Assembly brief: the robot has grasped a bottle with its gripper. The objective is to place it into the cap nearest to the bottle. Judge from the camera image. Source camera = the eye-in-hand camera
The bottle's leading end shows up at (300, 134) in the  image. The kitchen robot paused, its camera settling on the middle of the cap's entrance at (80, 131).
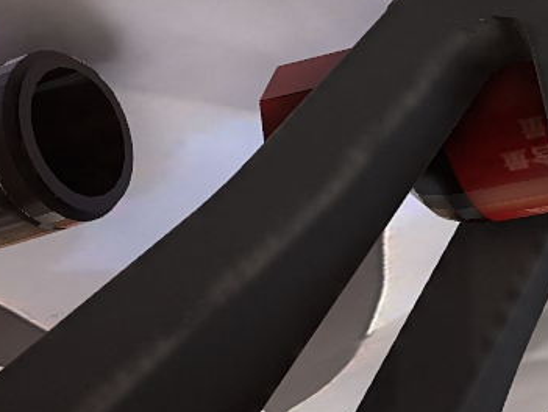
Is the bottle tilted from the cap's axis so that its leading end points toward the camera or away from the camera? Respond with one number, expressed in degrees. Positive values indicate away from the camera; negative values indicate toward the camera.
8.4

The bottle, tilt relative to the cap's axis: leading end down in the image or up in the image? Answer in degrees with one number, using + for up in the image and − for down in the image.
3.5

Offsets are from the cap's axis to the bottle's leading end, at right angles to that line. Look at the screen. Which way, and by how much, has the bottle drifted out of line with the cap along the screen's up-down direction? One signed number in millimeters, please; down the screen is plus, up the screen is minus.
+8 mm

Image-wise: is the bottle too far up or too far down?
Too far down
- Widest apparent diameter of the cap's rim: 135 px
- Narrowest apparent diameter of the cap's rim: 85 px
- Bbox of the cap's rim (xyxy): [30, 66, 124, 197]
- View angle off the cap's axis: 55.1 degrees

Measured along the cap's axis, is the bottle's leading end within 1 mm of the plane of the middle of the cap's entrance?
No
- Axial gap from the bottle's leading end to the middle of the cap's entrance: 24 mm
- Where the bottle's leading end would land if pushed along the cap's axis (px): (102, 195)
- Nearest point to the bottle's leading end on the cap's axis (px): (277, 67)
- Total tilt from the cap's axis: 9.1 degrees
